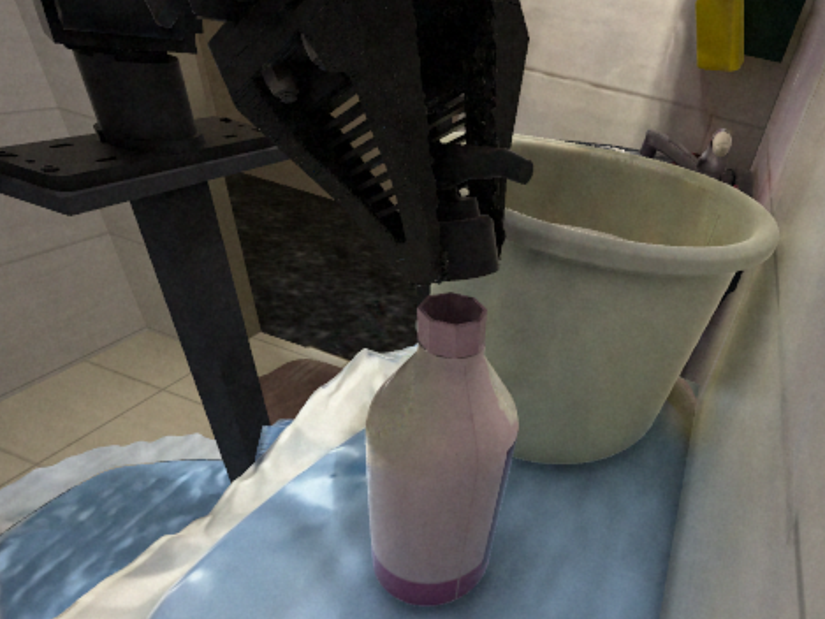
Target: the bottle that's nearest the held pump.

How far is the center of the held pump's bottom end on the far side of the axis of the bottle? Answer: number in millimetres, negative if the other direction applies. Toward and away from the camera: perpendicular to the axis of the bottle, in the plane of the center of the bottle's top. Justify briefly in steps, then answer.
Bottom at (458, 272), bottle at (453, 308)
Gap along the axis ≈ 11.2 mm
Pushed straight on, it lands at (456, 299)
Its miss has a component of 9.1 px away from the camera
Scale that way ≈ 1.3 px/mm
Offset = 9.1 / 1.3 = 7.0 mm
Answer: 7.0

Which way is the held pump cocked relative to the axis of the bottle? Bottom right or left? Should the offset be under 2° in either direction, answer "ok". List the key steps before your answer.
Bottom at (458, 272)
30 mm back along its center line: (443, 183)
If it were straight, that would be at (461, 188)
The difference has a component of 18.6 px left
At about 3.06 px/mm, that's 18.6 / 3.06 = 6.1 mm
Its top leans asin(6.1 / 30) = 12° that way, so its bottom points right
Answer: right

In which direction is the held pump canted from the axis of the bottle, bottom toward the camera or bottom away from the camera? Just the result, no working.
toward
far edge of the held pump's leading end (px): (460, 264)
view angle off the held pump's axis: 79°
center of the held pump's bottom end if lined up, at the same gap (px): (454, 280)
